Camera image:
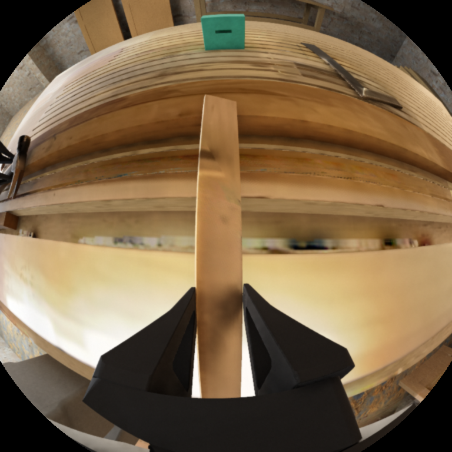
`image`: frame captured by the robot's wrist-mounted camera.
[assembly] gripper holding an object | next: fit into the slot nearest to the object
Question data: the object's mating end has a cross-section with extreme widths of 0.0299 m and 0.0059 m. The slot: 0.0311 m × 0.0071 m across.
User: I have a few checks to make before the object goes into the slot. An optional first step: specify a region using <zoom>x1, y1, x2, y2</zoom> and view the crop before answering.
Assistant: <zoom>120, 10, 320, 210</zoom>
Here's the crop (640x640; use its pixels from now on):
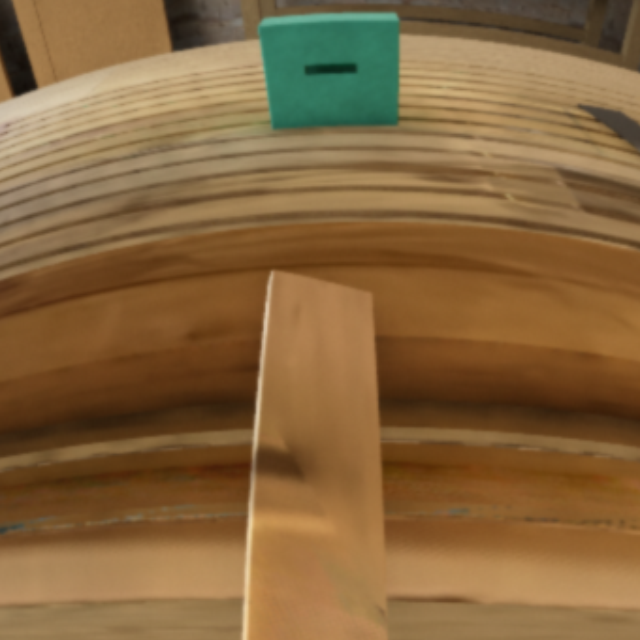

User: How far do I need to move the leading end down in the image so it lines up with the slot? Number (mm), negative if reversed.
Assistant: -0.4

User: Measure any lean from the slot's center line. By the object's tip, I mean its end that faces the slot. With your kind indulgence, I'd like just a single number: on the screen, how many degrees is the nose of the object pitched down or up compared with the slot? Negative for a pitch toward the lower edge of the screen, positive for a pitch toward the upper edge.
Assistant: +3.0°

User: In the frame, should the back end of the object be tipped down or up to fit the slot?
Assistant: up

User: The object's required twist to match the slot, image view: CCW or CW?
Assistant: CCW

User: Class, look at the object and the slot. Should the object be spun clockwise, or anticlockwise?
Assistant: anticlockwise

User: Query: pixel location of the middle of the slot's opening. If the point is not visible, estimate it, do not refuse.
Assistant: [330, 68]

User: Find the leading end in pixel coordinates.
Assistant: [320, 286]

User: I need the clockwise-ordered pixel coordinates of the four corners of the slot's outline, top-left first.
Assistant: [304, 65], [356, 63], [357, 72], [305, 74]

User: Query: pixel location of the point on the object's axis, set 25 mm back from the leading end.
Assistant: [319, 342]

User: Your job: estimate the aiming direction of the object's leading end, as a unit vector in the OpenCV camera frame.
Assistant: [-0.01, -0.98, 0.19]

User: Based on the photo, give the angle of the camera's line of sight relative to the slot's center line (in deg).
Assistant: 14.8

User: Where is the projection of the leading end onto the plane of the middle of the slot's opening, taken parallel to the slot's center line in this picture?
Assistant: [332, 69]

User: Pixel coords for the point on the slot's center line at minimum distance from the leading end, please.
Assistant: [317, 285]

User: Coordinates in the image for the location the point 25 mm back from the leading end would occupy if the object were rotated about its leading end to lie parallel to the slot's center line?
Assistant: [318, 339]
